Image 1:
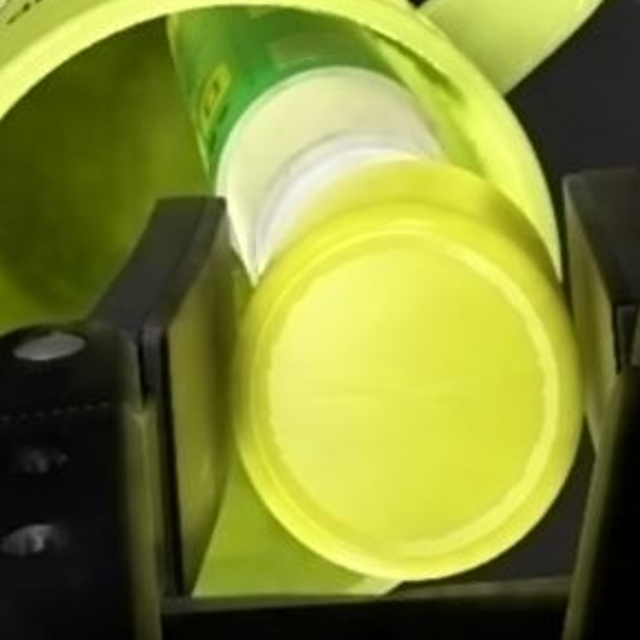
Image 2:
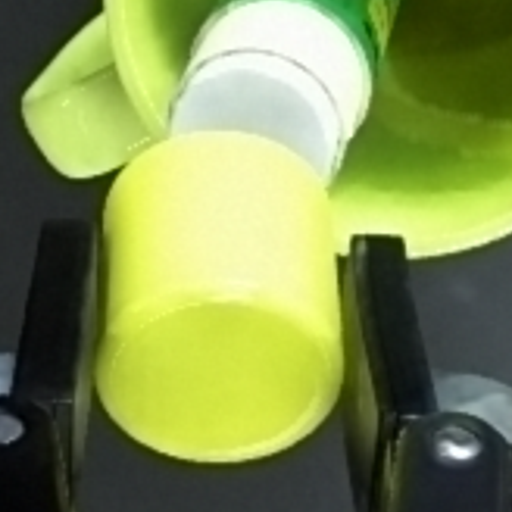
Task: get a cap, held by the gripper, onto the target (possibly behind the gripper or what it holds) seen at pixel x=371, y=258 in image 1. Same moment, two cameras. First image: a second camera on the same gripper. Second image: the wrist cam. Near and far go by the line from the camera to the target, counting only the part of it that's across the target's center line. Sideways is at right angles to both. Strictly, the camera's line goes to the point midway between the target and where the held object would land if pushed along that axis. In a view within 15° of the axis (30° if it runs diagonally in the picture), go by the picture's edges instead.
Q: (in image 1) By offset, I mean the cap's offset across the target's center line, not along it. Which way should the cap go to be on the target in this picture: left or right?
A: left

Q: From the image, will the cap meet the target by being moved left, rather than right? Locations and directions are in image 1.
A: Yes

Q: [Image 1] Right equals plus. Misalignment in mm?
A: 1 mm

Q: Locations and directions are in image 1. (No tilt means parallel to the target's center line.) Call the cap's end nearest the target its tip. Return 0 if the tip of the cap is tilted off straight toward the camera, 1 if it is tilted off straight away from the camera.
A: 1

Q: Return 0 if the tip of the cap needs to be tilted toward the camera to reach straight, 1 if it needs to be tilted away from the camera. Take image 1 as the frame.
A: 0

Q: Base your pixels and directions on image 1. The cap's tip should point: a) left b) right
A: a

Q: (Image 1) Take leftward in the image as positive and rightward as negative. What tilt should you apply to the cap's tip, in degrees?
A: 7°

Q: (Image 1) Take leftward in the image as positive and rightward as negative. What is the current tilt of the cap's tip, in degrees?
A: -7°

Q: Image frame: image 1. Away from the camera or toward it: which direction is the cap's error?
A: Toward the camera.

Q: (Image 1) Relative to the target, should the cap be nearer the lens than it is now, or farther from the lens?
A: Farther

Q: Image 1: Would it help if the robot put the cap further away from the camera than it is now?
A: Yes
